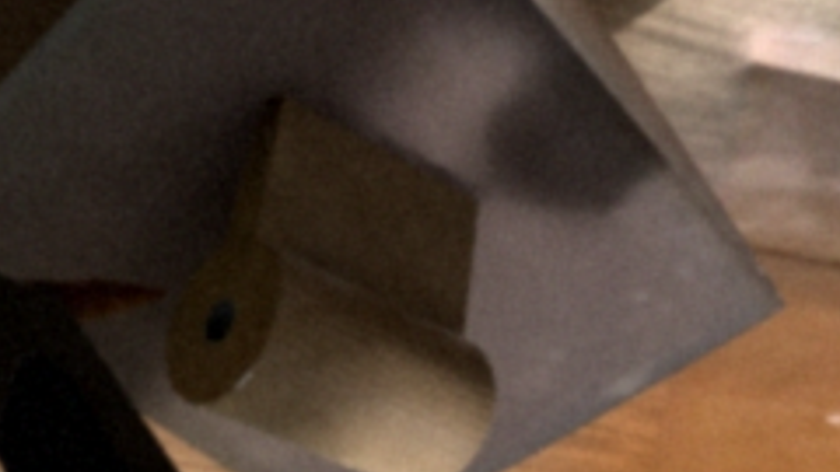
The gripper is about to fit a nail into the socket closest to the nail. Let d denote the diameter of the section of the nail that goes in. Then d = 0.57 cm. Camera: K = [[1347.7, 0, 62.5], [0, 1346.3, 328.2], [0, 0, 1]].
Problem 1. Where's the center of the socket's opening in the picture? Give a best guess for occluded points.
[219, 321]
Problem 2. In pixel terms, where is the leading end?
[161, 293]
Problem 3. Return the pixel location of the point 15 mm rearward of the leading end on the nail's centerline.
[91, 299]
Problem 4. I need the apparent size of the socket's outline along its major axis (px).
46 px
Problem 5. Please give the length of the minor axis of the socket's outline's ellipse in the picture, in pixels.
25 px
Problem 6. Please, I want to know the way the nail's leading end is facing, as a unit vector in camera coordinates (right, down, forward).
[0.67, -0.07, 0.74]
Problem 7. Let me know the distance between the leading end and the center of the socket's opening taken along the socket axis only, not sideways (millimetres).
12 mm
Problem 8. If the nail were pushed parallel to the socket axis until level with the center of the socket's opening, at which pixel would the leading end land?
[229, 322]
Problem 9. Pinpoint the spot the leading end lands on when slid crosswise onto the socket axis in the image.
[152, 292]
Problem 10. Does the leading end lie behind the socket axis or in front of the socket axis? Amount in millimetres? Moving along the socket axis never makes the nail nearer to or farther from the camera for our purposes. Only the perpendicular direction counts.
In front, 2 mm
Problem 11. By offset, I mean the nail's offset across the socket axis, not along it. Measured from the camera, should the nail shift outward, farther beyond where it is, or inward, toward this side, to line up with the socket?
Outward
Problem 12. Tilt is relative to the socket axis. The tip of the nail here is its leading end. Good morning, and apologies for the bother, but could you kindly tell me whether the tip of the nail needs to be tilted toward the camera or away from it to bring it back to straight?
Toward
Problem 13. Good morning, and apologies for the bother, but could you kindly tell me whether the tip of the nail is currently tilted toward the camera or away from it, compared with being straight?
Away
